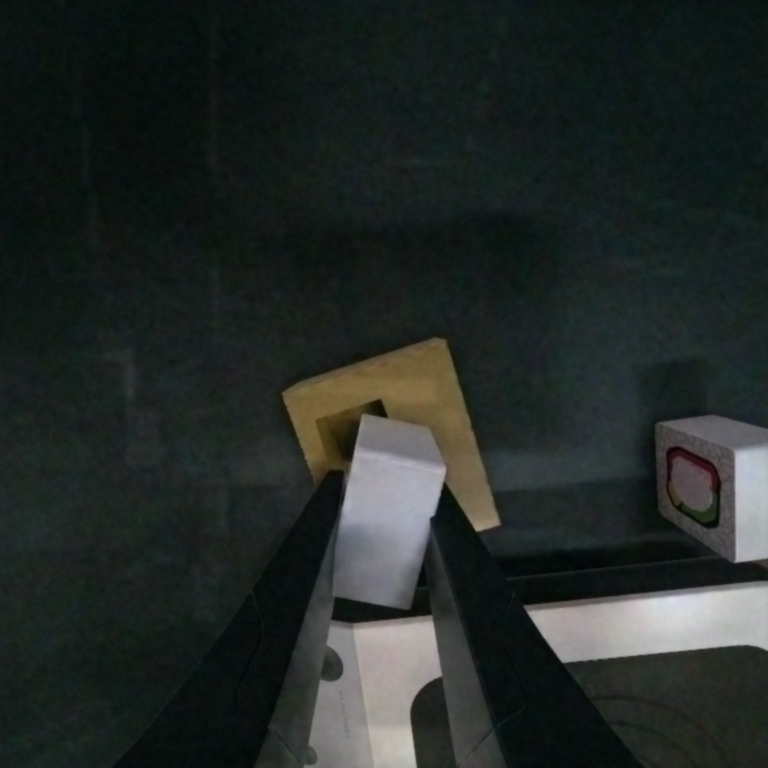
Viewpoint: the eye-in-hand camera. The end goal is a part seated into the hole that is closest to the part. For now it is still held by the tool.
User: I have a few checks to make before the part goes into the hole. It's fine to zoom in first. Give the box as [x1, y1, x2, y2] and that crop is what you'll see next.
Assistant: [240, 330, 510, 600]
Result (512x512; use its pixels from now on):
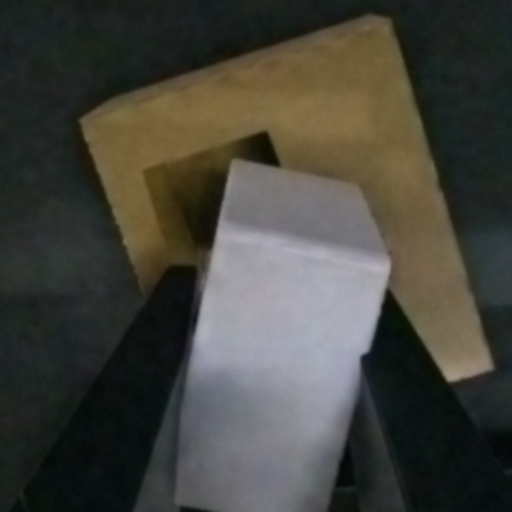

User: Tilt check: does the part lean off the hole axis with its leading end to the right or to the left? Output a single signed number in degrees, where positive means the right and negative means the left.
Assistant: -1

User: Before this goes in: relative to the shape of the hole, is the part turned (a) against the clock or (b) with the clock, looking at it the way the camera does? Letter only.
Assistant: b

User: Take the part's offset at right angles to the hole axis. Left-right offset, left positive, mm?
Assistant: -5.0 mm

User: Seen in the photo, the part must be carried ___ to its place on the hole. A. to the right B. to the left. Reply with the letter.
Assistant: B

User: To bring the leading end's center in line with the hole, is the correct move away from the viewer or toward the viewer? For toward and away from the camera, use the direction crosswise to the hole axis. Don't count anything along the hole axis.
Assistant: Toward

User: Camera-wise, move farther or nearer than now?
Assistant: Nearer

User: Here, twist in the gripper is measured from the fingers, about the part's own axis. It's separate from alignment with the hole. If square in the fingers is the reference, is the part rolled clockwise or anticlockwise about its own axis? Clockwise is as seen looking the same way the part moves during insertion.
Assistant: Clockwise

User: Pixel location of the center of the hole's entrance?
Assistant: [241, 257]

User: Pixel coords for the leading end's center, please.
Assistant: [271, 276]

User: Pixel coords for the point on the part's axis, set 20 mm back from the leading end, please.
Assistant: [271, 340]

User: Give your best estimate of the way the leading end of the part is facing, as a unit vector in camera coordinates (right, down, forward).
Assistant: [-0.01, -0.17, 0.99]

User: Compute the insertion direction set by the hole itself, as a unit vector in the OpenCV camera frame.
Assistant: [0.00, -0.16, 0.99]

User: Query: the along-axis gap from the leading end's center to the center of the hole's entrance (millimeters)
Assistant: 1.3

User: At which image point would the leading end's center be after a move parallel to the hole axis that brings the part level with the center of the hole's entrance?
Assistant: [271, 272]

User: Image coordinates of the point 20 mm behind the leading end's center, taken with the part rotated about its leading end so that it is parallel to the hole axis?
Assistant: [270, 338]
